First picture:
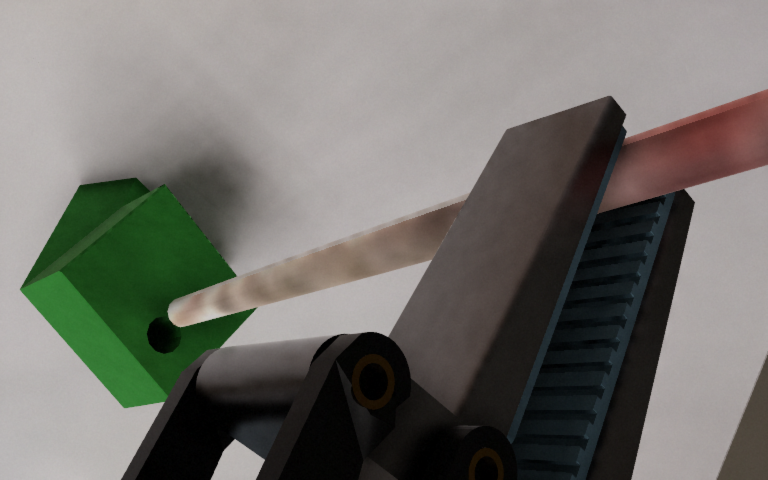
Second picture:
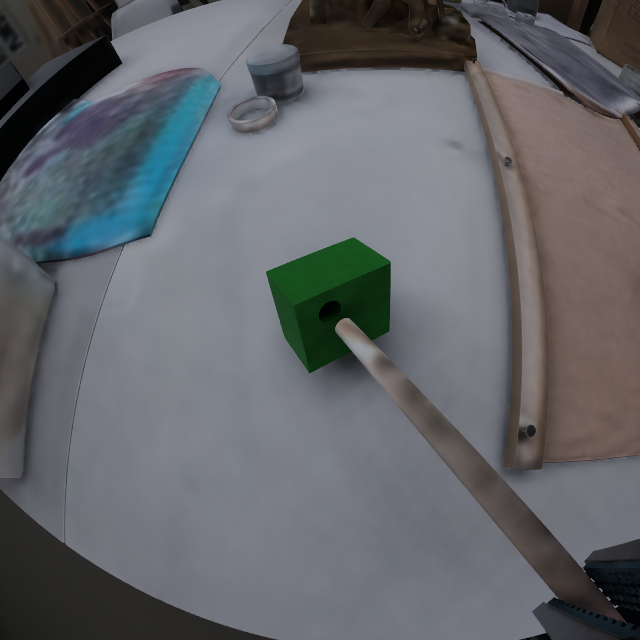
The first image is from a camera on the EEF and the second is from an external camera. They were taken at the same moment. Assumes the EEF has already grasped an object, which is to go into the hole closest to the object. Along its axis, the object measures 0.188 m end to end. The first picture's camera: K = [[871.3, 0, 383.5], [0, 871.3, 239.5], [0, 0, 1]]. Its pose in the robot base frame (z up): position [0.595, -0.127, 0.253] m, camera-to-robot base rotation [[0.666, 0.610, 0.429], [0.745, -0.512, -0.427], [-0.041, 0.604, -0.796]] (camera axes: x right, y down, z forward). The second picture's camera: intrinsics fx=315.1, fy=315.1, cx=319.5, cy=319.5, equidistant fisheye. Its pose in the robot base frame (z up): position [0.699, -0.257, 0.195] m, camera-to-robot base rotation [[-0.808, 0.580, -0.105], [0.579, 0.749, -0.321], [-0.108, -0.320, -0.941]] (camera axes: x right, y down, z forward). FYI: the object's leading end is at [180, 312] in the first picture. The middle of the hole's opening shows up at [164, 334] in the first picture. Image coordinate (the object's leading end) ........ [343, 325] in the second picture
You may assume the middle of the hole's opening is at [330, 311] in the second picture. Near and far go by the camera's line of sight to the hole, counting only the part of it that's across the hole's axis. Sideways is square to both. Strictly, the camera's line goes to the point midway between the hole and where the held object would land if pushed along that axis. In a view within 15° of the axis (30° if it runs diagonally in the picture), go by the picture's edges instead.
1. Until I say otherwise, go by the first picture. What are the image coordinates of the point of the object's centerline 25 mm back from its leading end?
[227, 298]

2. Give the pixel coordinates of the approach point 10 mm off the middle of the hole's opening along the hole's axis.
[181, 330]

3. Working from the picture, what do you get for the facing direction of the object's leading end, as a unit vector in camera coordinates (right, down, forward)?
[-0.67, 0.22, 0.71]

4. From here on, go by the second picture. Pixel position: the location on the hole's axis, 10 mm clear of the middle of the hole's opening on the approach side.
[342, 324]

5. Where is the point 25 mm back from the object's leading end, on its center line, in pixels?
[377, 363]

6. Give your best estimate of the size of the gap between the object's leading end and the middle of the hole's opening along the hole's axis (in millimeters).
5.8

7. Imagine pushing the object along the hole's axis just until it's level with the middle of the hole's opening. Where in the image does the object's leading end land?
[336, 318]

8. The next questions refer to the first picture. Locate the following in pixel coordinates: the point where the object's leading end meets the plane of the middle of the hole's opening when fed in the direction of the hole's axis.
[171, 315]

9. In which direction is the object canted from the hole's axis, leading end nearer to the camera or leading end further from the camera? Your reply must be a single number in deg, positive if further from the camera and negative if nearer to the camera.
-1

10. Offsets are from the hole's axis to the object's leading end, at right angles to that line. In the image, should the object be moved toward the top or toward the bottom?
Bottom

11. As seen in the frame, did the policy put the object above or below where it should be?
Above

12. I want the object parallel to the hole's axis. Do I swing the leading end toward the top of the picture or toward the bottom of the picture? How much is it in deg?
0 degrees

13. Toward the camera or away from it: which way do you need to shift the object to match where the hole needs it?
Toward

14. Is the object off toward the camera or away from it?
away
